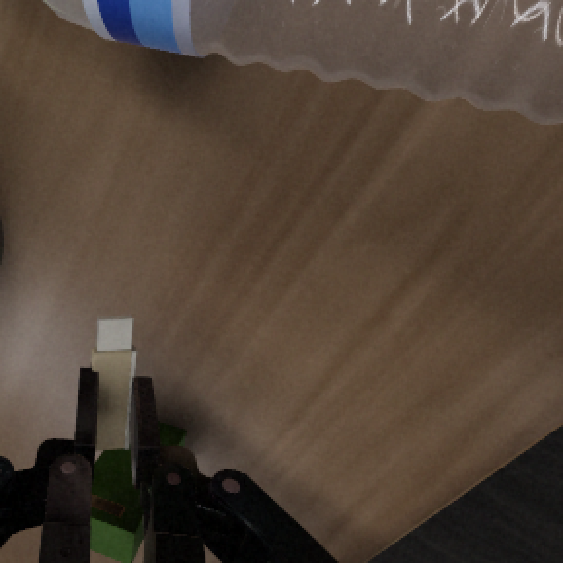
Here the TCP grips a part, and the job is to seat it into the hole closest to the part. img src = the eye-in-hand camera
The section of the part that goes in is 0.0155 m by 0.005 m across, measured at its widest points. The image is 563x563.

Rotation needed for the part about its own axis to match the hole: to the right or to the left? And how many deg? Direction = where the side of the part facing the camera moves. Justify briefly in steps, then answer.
Across its leading end, its midline runs from (88, 449) to (127, 445)
Matched to the hole, that would run from (90, 441) to (126, 453)
So it's rolled about 35° to the right
Answer: 35° left
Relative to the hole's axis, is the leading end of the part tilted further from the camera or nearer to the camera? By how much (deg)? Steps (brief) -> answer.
Leading end at (108, 447)
50 mm back along its center line: (114, 332)
If it were straight, that would be at (118, 331)
The difference has a component of 1.5 px nearer to the camera
At about 1.28 px/mm, that's 1.5 / 1.28 = 1.2 mm
Its tail end leans asin(1.2 / 50) = 1° that way, so its leading end points further from the camera
Answer: 1° further
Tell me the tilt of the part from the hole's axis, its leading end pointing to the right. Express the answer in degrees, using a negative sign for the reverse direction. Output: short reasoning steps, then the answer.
Leading end at (108, 447)
50 mm back along its center line: (114, 332)
If it were straight, that would be at (118, 331)
The difference has a component of 3.4 px to the left
At about 2.94 px/mm, that's 3.4 / 2.94 = 1.2 mm
Its tail end leans asin(1.2 / 50) = 1° that way, so its leading end points to the right
Answer: 1
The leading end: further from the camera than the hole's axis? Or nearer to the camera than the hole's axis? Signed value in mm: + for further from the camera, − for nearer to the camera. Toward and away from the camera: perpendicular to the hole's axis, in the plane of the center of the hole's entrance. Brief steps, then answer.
Leading end at (108, 447), hole at (102, 504)
Gap along the axis ≈ 28.6 mm
Pushed straight in, it lands at (103, 502)
Its miss has a component of 2.2 px further from the camera
Scale that way ≈ 1.77 px/mm
Offset = 2.2 / 1.77 = 1.2 mm
Answer: 1.2
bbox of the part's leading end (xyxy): [87, 441, 128, 452]
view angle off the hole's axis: 45°
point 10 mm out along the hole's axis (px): (104, 485)
